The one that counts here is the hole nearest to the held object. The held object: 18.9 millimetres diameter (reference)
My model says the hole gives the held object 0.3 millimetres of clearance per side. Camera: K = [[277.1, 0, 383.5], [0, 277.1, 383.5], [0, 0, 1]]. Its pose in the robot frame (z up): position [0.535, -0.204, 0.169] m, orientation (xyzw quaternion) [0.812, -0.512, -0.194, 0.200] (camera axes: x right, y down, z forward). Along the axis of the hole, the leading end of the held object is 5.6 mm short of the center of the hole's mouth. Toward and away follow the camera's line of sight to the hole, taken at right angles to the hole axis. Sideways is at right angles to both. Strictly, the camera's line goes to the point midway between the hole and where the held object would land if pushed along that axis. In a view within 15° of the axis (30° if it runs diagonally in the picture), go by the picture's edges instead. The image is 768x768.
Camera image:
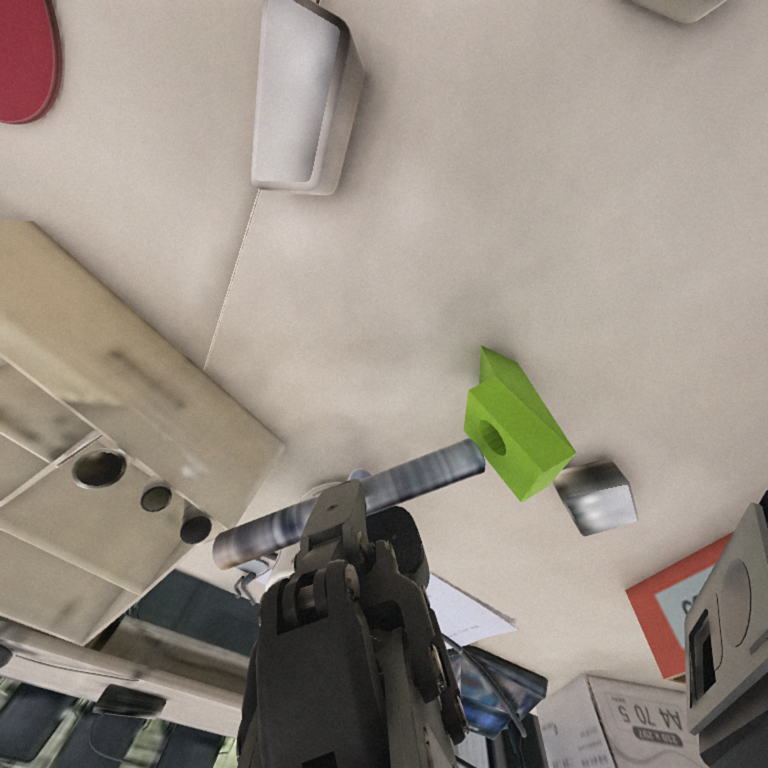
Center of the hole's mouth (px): x=491, y=437
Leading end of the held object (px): x=478, y=453
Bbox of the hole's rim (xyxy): [478, 419, 506, 455]
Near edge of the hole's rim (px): x=499, y=433
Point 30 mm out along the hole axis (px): x=440, y=466
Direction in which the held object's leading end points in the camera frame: [0.94, -0.34, 0.04]
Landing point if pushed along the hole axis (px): x=487, y=448
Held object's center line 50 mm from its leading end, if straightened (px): x=396, y=499

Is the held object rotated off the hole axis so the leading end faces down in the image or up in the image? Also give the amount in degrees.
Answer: Down, 8 degrees

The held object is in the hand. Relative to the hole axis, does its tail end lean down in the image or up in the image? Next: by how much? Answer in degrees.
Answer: Up, 8 degrees

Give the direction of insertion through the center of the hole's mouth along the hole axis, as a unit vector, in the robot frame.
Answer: [0.60, -0.66, -0.46]

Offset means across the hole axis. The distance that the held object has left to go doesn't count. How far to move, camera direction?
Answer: 13.0 mm toward the camera.

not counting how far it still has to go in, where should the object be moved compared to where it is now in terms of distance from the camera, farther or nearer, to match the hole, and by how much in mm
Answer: nearer, 13.0 mm

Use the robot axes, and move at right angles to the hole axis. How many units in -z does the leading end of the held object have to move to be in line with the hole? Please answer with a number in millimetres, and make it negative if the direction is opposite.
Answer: -5.1

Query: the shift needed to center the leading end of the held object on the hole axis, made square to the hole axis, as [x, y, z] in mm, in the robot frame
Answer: [10.9, 6.3, 5.1]

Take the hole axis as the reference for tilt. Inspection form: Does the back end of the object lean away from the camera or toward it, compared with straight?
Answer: The back end leans 4° away from the camera.
